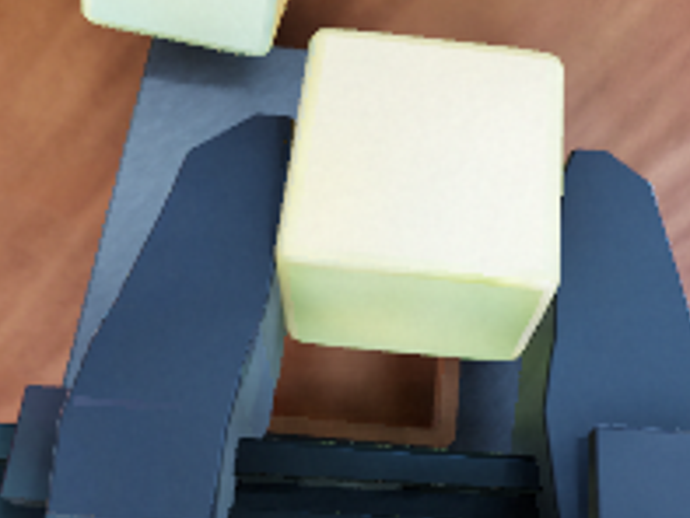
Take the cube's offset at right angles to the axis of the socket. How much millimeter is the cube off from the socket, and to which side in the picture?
10.4 mm to the right

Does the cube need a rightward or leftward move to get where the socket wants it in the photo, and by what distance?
Leftward, 10.4 mm

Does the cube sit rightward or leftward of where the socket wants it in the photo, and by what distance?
Rightward, 10.4 mm

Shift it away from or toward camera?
Toward

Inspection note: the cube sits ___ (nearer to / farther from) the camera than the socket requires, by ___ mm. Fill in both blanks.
Farther from, 2.7 mm
